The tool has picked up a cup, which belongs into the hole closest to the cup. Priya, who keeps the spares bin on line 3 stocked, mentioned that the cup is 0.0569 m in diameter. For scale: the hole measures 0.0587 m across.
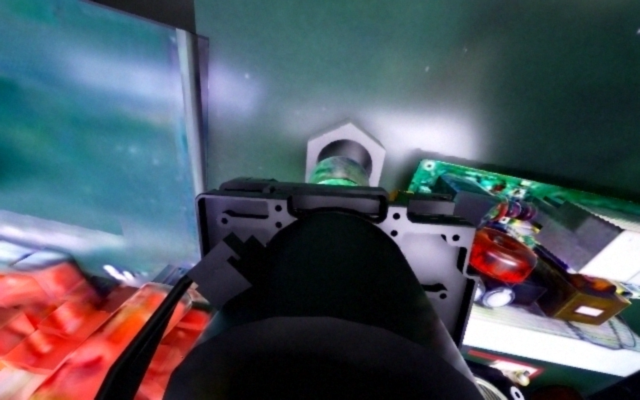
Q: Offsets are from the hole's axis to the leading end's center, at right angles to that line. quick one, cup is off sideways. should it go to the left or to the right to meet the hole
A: to the right
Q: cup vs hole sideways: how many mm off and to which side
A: 5.0 mm, left
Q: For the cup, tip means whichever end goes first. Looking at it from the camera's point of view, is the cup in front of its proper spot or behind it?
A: behind
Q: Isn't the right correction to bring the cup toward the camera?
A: Yes
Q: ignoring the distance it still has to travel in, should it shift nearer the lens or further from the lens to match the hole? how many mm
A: nearer the lens, 7.8 mm
